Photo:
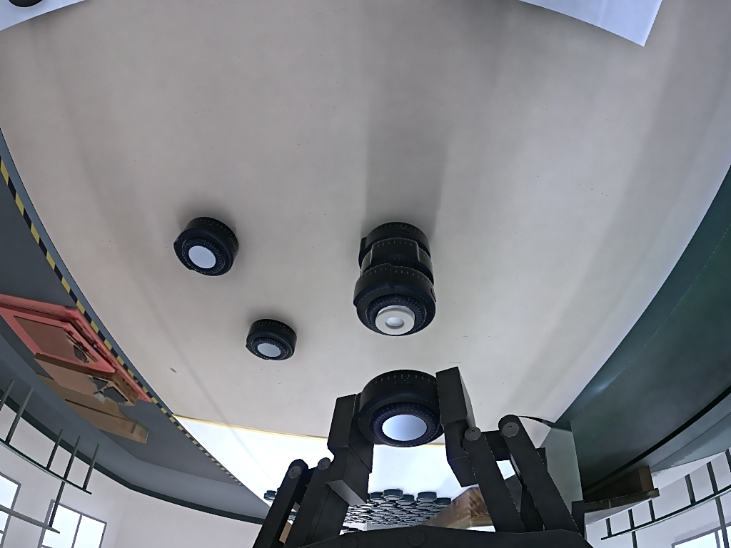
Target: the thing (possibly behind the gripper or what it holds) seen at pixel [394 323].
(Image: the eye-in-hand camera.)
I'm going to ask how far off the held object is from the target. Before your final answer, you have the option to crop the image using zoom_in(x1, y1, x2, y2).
zoom_in(300, 270, 500, 470)
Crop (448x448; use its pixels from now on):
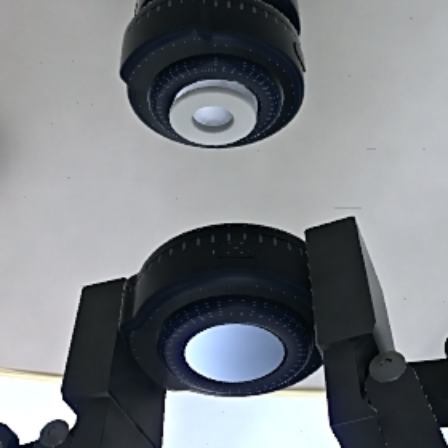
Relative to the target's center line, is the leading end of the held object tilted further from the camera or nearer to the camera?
further
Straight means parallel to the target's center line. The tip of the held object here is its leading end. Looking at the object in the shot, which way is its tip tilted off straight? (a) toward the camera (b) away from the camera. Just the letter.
b
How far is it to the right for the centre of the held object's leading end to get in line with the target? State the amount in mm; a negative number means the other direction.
-3
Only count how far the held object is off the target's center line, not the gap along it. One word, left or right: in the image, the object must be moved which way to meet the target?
left
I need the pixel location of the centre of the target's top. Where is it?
[212, 120]
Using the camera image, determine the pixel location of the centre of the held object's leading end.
[229, 291]
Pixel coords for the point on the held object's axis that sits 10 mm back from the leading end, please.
[228, 343]
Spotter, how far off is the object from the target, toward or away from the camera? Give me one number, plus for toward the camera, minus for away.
-7 mm
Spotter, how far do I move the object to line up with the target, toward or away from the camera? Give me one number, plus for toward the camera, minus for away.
+7 mm
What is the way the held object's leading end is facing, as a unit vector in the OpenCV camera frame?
[0.08, -0.49, 0.87]
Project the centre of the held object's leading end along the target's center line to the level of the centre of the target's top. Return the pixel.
[230, 147]
